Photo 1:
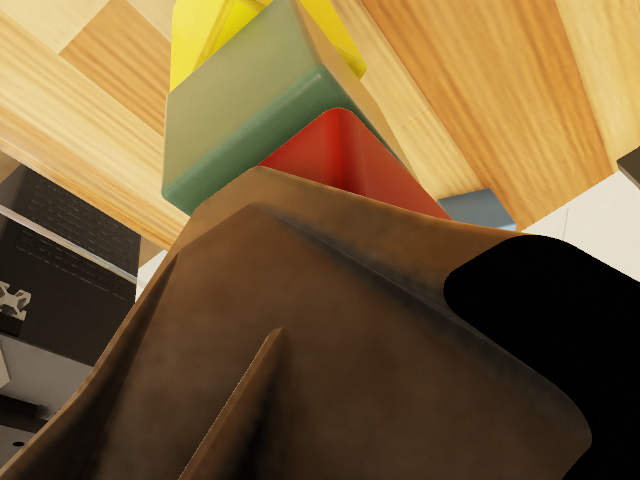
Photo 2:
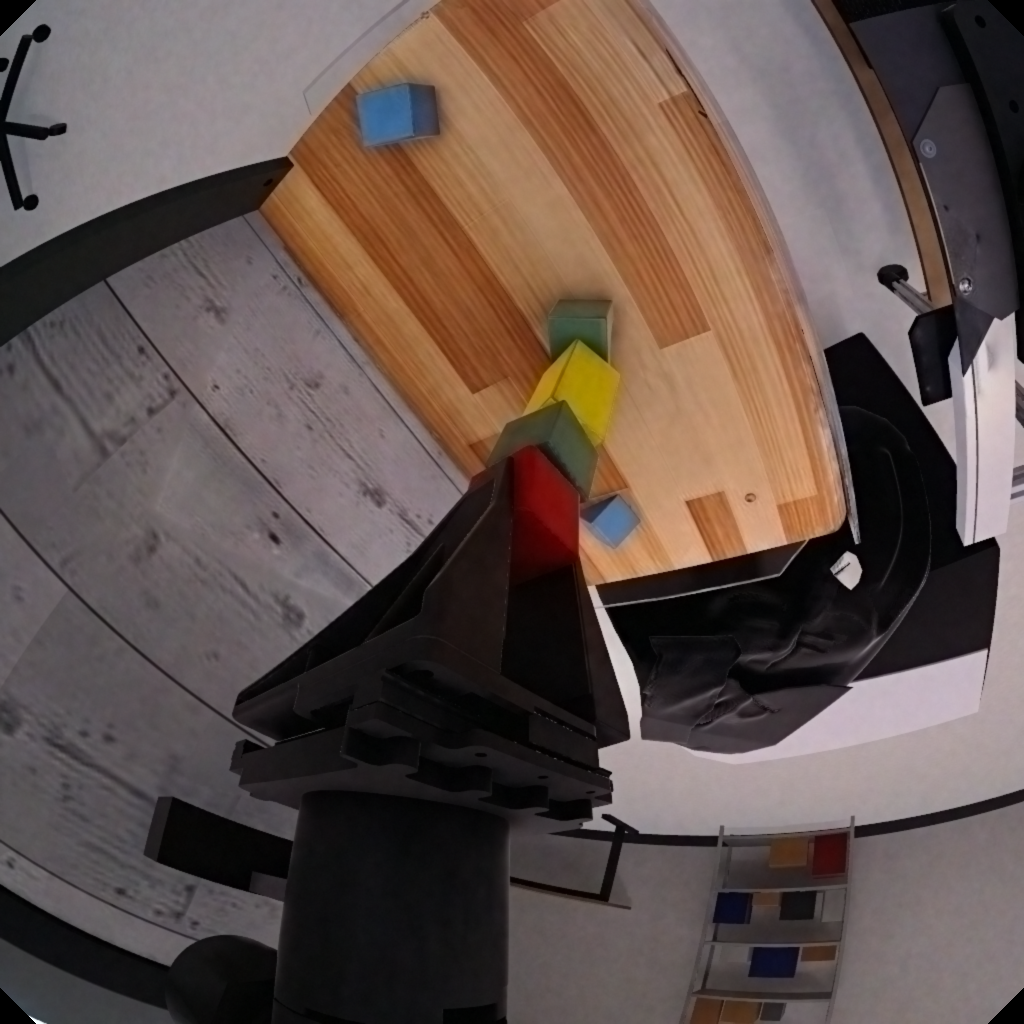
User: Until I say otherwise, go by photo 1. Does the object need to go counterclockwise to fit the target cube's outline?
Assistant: No
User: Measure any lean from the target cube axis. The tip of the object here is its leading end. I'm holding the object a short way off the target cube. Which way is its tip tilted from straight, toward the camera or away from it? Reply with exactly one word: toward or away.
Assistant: away
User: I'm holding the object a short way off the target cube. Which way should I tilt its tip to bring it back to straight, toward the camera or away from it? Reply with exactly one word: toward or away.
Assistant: toward
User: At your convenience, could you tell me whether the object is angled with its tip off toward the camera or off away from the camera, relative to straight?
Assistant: Away
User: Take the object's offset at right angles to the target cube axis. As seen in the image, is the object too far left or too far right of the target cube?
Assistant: Too far right
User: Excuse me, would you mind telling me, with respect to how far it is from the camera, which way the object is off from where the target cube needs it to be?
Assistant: Too far from the camera
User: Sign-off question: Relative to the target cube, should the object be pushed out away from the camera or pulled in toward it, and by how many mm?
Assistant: In toward the camera, 2.5 mm
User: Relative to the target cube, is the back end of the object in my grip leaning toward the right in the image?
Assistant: No
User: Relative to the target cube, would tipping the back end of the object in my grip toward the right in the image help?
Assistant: Yes
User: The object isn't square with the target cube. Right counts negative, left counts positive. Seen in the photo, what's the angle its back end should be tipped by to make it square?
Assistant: -10°
